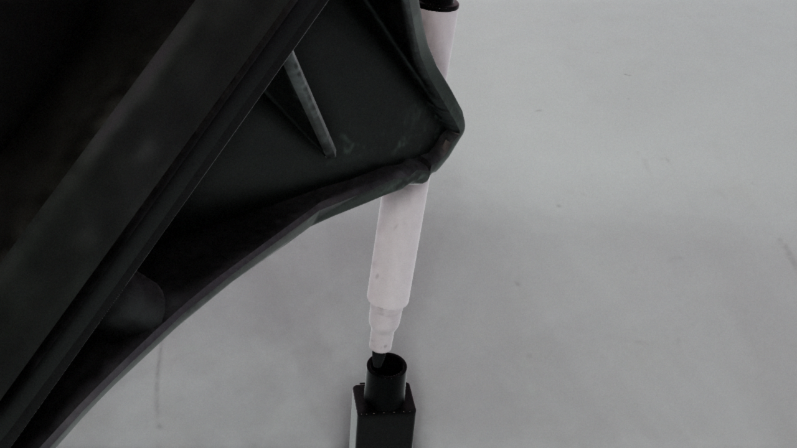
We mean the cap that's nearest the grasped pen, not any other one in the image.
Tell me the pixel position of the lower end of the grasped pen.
[377, 366]
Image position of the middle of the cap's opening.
[386, 365]
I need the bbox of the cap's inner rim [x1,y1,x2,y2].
[370, 354, 402, 375]
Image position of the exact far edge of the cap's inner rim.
[387, 354]
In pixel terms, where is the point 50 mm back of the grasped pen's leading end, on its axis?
[408, 167]
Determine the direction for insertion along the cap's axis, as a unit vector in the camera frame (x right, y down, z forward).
[-0.07, 0.84, 0.54]
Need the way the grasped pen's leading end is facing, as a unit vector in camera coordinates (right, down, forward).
[-0.14, 0.87, 0.48]
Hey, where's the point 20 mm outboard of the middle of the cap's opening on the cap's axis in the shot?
[392, 294]
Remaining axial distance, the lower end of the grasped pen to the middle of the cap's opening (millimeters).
1.2 mm
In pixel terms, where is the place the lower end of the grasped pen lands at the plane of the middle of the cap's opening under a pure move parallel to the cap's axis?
[376, 370]
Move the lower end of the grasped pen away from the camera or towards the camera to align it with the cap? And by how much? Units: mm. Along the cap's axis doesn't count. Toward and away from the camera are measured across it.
away, 2.0 mm
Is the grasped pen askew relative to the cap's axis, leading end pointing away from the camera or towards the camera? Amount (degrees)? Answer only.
towards, 4 deg
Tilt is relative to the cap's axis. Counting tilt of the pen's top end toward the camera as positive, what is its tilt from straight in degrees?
-4°
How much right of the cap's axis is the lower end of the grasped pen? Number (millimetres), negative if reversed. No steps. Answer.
-2.2
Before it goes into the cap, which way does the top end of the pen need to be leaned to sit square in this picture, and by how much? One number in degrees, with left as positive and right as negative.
4°
